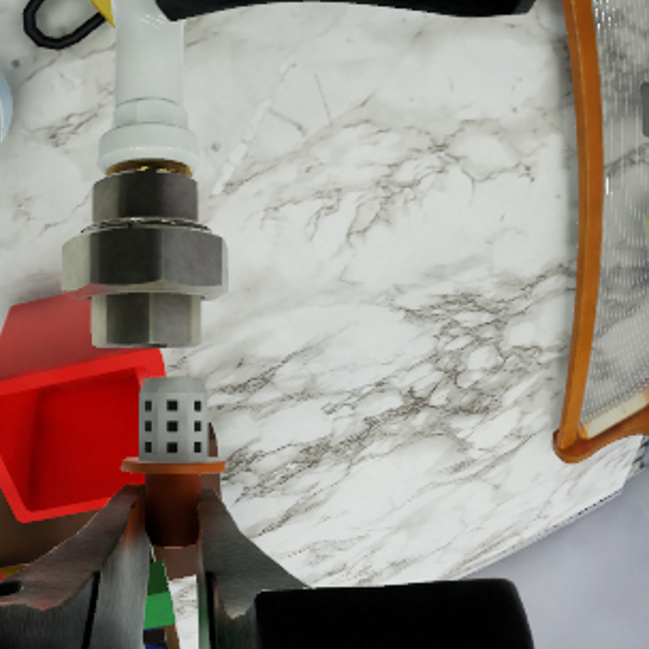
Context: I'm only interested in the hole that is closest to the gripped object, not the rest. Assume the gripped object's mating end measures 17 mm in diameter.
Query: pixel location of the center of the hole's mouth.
[147, 347]
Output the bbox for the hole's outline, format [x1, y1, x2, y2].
[109, 347, 184, 347]
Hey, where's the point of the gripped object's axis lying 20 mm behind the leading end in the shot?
[173, 457]
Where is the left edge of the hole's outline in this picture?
[109, 347]
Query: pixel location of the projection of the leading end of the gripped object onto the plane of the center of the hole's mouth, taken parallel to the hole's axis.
[173, 347]
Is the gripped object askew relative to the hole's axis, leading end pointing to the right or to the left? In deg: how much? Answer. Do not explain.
1 deg right
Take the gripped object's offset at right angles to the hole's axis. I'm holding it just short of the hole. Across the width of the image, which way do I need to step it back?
To the left.
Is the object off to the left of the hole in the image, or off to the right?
It's off to the right.
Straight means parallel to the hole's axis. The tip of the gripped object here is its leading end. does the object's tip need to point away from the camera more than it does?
no
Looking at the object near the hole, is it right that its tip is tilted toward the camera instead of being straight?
No
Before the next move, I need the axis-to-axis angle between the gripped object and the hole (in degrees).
7
